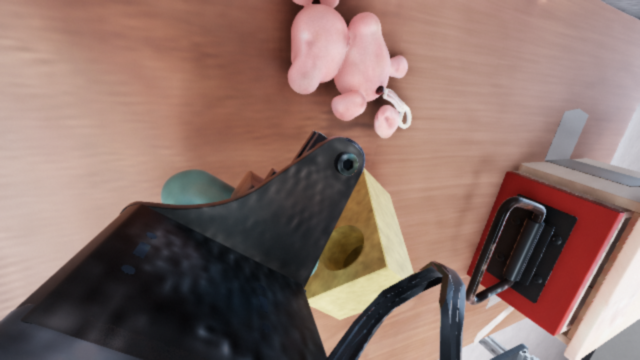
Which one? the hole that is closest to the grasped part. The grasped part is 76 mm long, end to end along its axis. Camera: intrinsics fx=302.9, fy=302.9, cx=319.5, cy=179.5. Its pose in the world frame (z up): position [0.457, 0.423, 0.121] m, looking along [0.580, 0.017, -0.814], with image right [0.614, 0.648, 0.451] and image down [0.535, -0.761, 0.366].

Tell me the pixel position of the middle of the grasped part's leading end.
(314, 269)
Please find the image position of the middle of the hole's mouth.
(340, 247)
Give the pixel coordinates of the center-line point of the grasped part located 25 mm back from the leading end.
(270, 242)
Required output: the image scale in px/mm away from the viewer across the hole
1.4
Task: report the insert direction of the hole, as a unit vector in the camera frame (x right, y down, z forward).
[0.61, 0.54, 0.58]
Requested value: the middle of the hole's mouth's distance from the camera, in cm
15.8 cm
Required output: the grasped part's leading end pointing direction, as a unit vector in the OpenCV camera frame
[0.79, 0.56, 0.26]
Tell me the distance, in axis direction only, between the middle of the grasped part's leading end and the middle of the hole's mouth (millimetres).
9
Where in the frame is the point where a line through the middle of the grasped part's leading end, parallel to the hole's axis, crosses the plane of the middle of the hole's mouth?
(325, 275)
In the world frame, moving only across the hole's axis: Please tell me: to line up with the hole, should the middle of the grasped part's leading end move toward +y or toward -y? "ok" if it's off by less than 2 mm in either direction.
+y
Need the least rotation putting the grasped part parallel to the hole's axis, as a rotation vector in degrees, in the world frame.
[0, 20, -5]
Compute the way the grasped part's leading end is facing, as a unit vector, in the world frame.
[0.93, 0.09, 0.35]
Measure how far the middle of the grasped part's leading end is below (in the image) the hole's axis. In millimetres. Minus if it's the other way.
16
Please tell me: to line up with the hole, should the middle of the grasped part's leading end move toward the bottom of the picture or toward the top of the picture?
Up
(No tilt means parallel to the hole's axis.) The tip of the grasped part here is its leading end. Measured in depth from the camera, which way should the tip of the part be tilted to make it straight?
Away from the camera
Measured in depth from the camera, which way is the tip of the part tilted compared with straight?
Toward the camera
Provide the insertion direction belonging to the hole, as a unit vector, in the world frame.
[1.00, 0.00, 0.00]
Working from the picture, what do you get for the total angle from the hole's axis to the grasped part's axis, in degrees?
21
